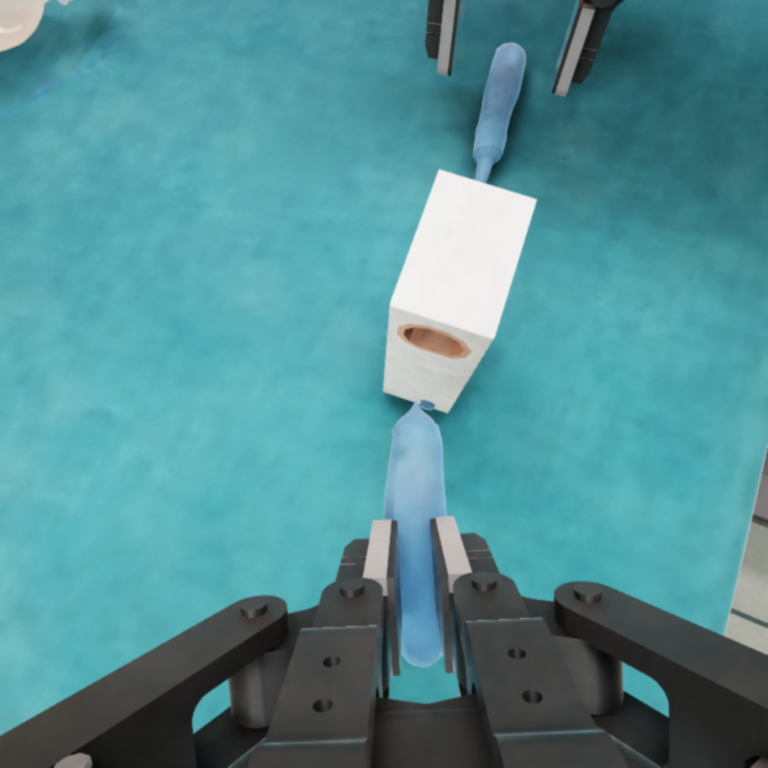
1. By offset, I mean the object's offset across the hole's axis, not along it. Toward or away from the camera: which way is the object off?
Away from the camera
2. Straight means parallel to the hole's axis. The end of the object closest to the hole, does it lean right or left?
It leans left.
